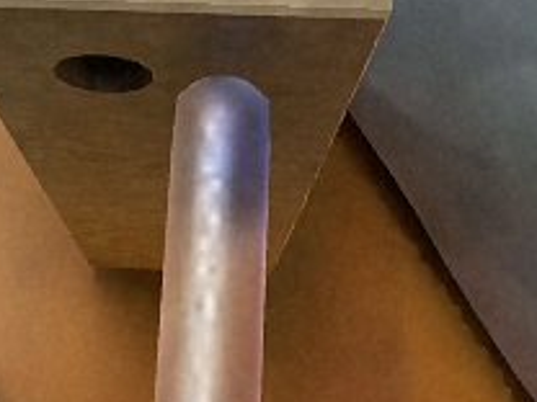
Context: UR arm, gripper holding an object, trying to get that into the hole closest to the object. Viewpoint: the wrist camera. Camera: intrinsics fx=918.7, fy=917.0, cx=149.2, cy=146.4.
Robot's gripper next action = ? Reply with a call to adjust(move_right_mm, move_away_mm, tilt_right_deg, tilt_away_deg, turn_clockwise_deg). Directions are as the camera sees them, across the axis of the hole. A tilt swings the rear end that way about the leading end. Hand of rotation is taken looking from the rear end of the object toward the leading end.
adjust(-9.4, 2.9, 1, -1, 0)

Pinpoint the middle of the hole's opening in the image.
[103, 74]

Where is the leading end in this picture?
[223, 86]

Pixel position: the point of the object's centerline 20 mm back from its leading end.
[209, 354]

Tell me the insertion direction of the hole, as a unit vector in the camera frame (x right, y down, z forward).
[0.06, -0.95, 0.30]

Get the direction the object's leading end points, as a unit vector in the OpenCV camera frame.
[0.07, -0.95, 0.29]

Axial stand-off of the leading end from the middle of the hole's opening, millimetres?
1.5 mm

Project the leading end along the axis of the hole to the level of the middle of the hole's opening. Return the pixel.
[224, 67]

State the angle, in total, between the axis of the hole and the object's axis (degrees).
1°
